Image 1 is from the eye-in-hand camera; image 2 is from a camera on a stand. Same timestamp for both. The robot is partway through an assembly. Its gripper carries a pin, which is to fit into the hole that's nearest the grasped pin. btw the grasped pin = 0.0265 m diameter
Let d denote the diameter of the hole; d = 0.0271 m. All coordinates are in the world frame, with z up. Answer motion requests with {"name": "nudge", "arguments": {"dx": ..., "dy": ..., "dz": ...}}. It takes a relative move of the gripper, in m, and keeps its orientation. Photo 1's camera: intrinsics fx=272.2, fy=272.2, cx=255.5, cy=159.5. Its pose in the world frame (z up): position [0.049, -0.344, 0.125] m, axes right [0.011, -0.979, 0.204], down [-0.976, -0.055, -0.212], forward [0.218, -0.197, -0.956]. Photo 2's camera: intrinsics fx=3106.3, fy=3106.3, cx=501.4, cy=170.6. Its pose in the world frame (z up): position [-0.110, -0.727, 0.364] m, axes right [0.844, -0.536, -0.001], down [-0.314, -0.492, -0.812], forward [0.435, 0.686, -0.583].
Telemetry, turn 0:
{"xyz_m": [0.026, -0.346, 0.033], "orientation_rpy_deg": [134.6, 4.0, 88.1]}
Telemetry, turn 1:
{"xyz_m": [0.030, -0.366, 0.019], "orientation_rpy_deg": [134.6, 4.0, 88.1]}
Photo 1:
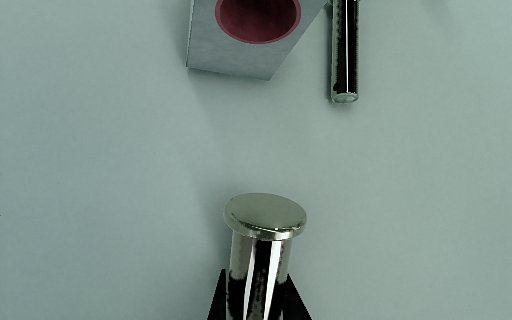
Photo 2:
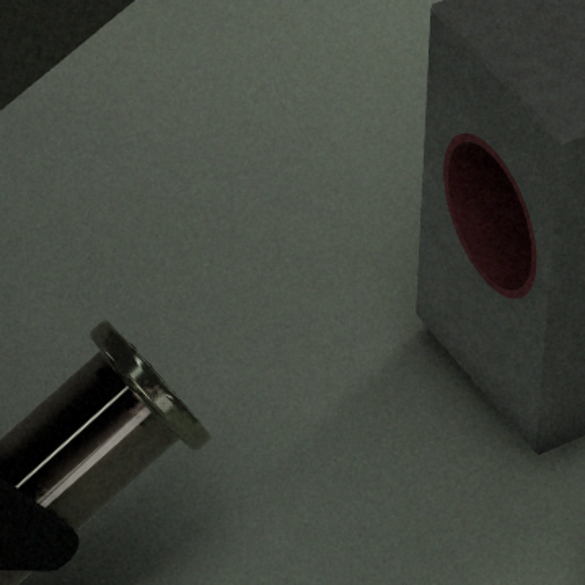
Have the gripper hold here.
{"name": "nudge", "arguments": {"dx": 0.000, "dy": 0.000, "dz": 0.000}}

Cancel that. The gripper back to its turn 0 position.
{"name": "nudge", "arguments": {"dx": -0.004, "dy": 0.020, "dz": 0.014}}
